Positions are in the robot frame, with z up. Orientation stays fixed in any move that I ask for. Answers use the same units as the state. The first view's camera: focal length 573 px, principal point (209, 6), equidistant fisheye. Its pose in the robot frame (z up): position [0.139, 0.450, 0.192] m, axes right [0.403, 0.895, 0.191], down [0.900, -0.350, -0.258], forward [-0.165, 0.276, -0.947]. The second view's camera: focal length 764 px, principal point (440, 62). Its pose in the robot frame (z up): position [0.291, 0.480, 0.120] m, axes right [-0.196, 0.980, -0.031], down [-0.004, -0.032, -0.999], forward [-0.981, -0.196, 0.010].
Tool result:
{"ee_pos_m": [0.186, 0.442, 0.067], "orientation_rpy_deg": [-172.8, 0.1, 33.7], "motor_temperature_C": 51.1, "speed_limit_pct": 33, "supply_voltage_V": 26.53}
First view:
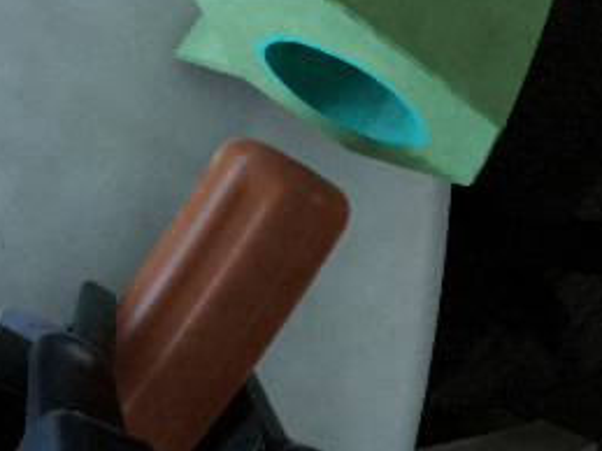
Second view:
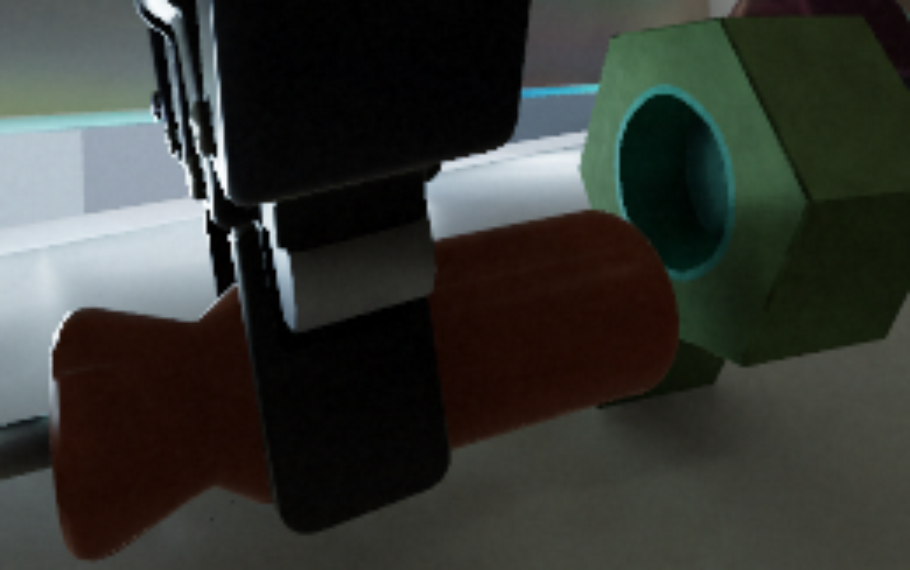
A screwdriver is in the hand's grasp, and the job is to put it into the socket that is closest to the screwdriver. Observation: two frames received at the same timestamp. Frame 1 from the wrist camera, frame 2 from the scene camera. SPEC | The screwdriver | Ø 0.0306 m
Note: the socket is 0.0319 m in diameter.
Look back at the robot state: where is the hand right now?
[0.186, 0.442, 0.067]

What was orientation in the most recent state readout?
[-172.8, 0.1, 33.7]

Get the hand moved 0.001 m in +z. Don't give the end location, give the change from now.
[0.000, 0.000, 0.001]
